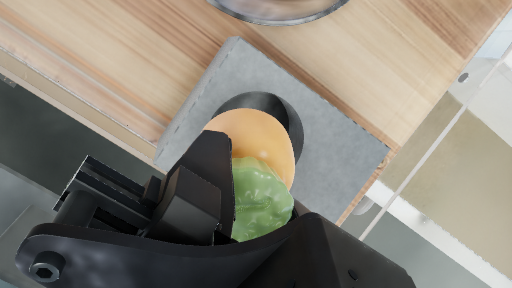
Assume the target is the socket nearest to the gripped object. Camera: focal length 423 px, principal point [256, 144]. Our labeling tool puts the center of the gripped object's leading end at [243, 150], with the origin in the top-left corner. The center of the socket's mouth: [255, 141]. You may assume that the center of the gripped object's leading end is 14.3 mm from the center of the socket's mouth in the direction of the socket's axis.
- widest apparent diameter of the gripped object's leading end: 93 px
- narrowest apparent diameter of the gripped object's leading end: 82 px
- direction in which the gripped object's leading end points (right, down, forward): [-0.03, -0.48, 0.88]
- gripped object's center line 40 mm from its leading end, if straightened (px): [261, 182]
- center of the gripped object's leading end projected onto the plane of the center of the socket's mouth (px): [239, 142]
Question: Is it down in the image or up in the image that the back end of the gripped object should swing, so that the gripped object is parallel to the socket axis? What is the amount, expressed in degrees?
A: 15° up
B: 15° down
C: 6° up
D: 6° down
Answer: A
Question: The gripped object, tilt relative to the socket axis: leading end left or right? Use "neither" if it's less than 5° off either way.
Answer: right
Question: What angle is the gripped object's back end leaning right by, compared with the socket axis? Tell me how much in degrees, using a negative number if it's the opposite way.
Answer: -7
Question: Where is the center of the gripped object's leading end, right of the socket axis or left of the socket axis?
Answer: left
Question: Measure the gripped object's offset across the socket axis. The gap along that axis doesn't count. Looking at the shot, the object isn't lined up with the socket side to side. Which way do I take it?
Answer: Right
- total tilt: 16°
